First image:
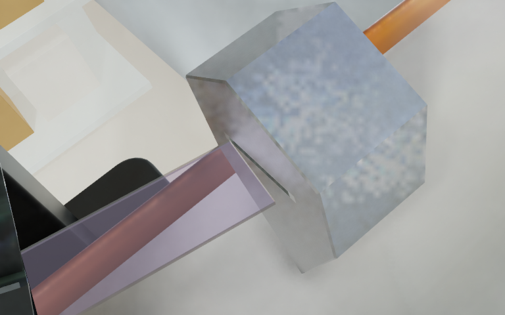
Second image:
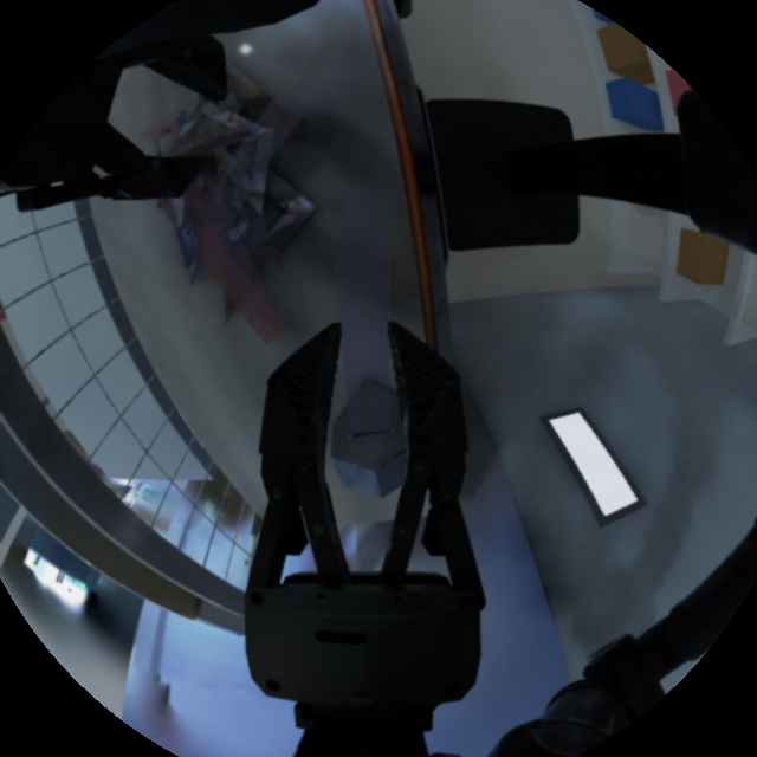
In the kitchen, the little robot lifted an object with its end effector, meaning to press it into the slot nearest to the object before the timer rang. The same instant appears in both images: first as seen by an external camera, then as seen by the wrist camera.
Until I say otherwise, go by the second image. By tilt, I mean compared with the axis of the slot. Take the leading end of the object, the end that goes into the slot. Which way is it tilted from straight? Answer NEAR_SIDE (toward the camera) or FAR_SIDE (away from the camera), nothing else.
FAR_SIDE

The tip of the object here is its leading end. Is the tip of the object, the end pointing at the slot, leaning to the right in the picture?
No

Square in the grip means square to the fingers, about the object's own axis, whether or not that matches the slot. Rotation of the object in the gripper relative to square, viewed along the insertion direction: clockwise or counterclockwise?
Counterclockwise

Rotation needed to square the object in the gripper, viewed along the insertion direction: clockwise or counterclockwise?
Clockwise

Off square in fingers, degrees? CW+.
-3°
